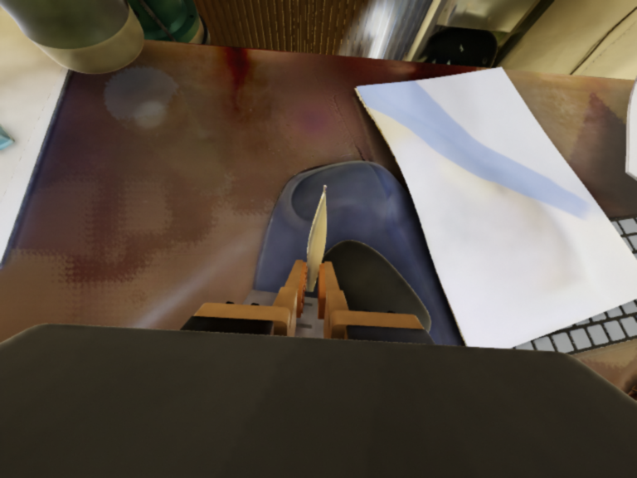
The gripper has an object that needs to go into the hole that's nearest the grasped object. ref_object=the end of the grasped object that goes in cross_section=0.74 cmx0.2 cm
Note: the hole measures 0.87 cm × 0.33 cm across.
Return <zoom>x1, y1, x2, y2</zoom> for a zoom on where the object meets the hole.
<zoom>250, 230, 350, 330</zoom>
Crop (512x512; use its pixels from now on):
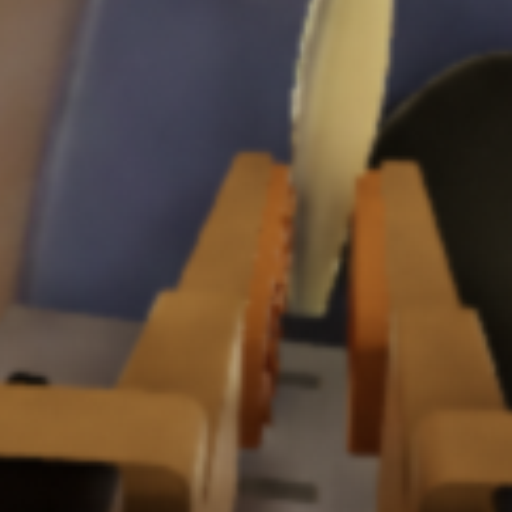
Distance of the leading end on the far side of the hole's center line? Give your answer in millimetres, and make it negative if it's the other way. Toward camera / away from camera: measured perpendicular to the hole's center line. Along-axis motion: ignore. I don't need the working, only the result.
0.1
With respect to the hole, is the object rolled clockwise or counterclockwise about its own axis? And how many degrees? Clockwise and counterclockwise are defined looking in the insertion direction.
Can't tell exactly from this view: probably between 8° clockwise and 24° counterclockwise. A closer look or another angle would help.
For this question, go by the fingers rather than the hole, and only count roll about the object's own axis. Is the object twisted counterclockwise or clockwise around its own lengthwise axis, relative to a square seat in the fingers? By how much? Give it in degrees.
Can't tell exactly from this view: probably between 1° clockwise and 31° counterclockwise. I'd look again from closer, or from another side.
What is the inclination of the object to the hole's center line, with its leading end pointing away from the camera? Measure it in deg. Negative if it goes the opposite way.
17
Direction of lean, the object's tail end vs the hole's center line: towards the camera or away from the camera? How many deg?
17° towards
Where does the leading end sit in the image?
(306, 311)
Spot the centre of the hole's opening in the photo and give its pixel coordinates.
(289, 378)
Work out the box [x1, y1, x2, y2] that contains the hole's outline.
[255, 367, 323, 390]
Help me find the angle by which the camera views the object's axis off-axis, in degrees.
46
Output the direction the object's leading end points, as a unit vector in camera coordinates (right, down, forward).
[-0.13, 0.86, 0.49]
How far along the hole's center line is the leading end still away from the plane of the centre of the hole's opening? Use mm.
9.6 mm
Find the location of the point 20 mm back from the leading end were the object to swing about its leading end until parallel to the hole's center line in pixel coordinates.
(328, 163)
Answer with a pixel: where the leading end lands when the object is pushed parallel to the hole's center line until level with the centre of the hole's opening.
(296, 379)
